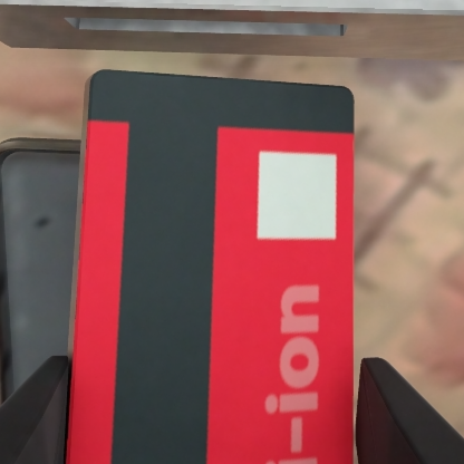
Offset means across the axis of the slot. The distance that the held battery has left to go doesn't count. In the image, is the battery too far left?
No
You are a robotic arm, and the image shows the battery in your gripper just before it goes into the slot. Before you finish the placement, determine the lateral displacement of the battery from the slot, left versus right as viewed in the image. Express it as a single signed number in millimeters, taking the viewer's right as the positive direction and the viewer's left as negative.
+3.0 mm
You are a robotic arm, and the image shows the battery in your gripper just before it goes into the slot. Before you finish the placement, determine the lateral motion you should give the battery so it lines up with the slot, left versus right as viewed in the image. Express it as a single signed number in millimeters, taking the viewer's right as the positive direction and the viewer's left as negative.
-3.0 mm
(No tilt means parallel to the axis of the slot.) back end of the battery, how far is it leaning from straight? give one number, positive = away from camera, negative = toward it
+2°
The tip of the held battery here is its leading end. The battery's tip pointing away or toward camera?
toward
